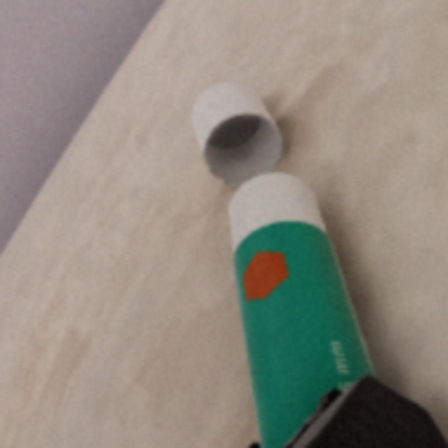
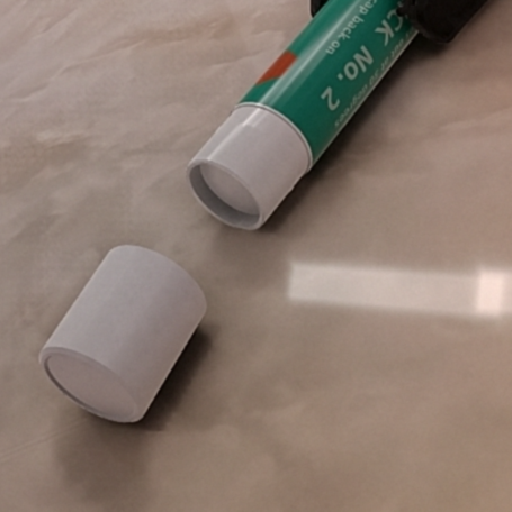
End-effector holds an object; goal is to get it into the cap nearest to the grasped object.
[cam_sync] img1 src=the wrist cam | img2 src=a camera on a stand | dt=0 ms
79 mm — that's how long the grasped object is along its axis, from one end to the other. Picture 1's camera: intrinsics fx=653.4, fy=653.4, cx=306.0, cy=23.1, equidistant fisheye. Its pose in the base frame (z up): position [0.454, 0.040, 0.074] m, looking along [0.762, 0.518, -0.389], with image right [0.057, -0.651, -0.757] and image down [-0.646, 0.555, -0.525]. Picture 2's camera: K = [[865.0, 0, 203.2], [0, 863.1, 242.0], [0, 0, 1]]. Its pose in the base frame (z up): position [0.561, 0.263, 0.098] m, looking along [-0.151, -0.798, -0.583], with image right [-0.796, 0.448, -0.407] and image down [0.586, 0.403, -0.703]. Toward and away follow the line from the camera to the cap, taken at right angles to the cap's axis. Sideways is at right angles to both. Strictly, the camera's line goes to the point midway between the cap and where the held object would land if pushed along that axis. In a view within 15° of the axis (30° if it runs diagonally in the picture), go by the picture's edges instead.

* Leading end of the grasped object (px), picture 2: (223, 196)
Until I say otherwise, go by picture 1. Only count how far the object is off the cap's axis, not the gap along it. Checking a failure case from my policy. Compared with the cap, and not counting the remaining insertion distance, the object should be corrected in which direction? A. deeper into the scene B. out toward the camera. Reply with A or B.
B
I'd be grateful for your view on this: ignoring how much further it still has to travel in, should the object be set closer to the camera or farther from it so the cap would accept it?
closer
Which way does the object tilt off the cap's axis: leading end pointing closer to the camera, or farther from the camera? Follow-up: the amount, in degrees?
Closer, 4.8°
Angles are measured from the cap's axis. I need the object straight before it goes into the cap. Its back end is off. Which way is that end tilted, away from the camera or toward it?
Away from the camera.
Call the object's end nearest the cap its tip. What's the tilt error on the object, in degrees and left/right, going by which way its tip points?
9.0° right
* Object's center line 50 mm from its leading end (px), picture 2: (357, 36)
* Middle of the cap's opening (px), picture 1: (243, 150)
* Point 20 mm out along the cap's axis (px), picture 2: (207, 204)
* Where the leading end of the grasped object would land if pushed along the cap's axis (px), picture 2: (163, 291)
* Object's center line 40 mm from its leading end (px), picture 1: (307, 358)
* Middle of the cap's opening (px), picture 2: (155, 285)
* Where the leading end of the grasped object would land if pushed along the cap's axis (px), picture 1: (247, 155)
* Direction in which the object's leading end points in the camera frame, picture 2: [-0.57, 0.70, -0.43]
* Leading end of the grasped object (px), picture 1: (272, 206)
